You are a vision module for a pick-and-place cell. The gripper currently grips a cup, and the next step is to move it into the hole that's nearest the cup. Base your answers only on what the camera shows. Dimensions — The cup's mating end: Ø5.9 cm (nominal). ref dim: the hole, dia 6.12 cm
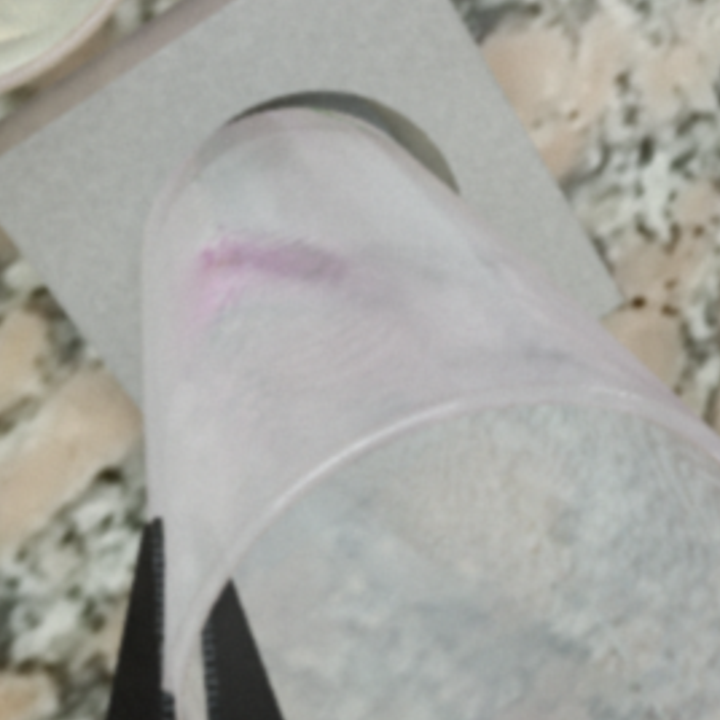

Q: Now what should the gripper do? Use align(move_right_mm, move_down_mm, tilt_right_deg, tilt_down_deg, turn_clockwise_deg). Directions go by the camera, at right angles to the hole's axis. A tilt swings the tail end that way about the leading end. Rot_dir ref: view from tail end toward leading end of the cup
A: align(6.6, 2.5, 3, -9, 0)
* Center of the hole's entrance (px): (317, 249)
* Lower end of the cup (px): (290, 246)
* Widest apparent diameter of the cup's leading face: 294 px
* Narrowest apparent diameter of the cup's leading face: 265 px
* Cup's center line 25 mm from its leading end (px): (317, 304)
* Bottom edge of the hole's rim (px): (317, 401)
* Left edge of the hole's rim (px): (157, 261)
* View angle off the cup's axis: 25°
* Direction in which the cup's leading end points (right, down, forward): [-0.23, -0.31, 0.92]
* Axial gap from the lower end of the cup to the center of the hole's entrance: 5.3 mm
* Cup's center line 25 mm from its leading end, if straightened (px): (325, 281)
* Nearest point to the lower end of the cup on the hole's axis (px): (324, 256)
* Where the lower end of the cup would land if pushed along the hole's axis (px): (283, 239)
